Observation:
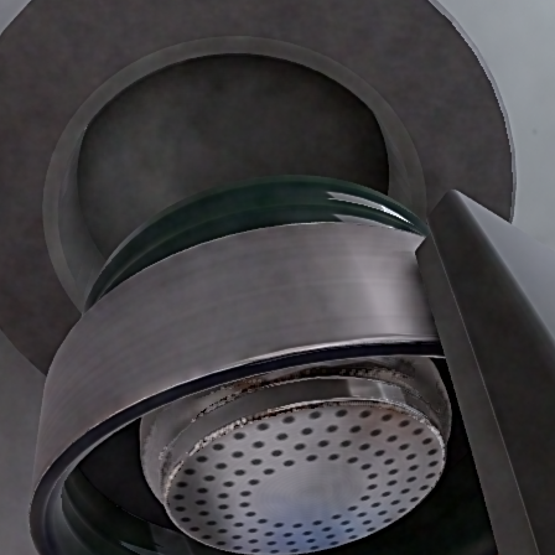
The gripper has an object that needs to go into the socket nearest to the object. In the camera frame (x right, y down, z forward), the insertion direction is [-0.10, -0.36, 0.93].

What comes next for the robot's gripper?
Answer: Tilt the object's rear end 3° to the left and 8° toward the viewer, pivoting on its leading end. Move the object 5 mm to the left and 11 mm toward the viewer. Then slide it straight in.
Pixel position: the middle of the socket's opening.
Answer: [235, 231]
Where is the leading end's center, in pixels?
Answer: [274, 334]
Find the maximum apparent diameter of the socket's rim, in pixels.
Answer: 354 px
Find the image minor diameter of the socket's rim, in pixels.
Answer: 315 px
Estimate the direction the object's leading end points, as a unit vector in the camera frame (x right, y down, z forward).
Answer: [-0.17, -0.47, 0.87]
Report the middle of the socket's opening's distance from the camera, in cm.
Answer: 11.2 cm
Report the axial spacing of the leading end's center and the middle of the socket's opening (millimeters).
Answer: 15 mm
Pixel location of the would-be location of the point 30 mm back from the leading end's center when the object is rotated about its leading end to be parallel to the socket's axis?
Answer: [293, 476]
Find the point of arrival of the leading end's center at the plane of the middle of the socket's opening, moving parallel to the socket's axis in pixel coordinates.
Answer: [267, 285]
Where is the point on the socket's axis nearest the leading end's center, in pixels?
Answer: [238, 277]
